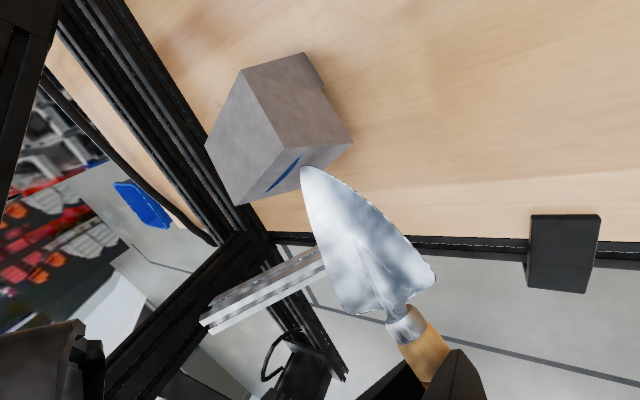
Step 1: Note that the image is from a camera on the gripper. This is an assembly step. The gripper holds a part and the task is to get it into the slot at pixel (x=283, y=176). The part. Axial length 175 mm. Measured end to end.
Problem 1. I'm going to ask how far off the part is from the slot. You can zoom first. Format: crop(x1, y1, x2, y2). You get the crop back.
crop(170, 0, 500, 330)
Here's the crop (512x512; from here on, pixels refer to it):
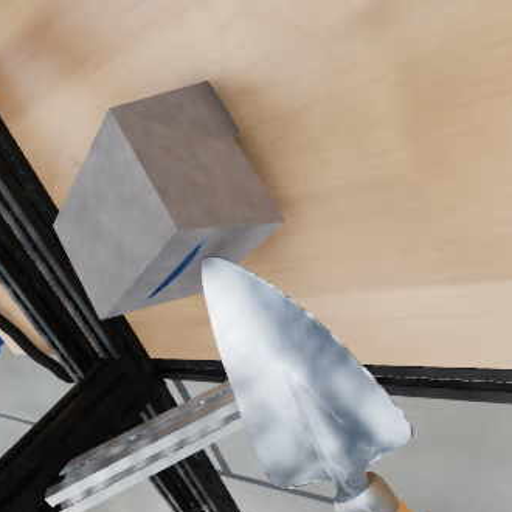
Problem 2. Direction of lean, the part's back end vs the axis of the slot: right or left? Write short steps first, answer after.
Leading end at [203, 257]
50 mm back along its center line: [298, 391]
If it were straight, that would be at [284, 399]
The difference has a component of 15.2 px right
At about 3.44 px/mm, that's 15.2 / 3.44 = 4.4 mm
Its back end leans asin(4.4 / 50) = 5° that way, so its leading end points left
Answer: right
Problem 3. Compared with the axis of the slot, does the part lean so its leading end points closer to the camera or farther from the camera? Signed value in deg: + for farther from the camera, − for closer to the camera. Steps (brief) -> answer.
If it were straight, the part would be seen about 72° from end-on
It's seen about 68° from end-on
Its back end leans 72 - 68 = 4° closer to the camera, so its leading end points farther from the camera
Answer: 4
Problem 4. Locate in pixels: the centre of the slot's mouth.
[176, 273]
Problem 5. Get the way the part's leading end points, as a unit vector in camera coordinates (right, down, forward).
[-0.56, -0.80, 0.23]
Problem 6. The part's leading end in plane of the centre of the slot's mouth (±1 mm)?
yes
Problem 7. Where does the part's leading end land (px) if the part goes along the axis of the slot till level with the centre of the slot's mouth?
[203, 257]
